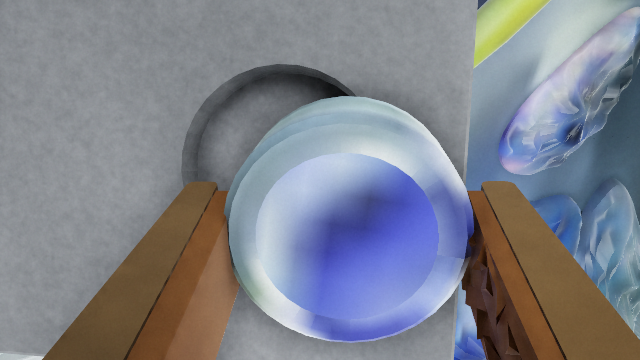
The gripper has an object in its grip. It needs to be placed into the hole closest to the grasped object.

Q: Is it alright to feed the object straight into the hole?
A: Not yet. Tilt the object's tail end 17° toward the top of the picture, pivoting on its leading end. Shift the object 11 mm to the left and 5 mm toward the top of the picture. Then guide it straight in.
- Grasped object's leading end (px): [347, 201]
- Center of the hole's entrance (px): [281, 167]
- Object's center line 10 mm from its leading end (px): [346, 229]
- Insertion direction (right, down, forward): [0.07, -0.03, 1.00]
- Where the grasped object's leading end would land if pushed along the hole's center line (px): [348, 198]
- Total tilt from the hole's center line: 17°
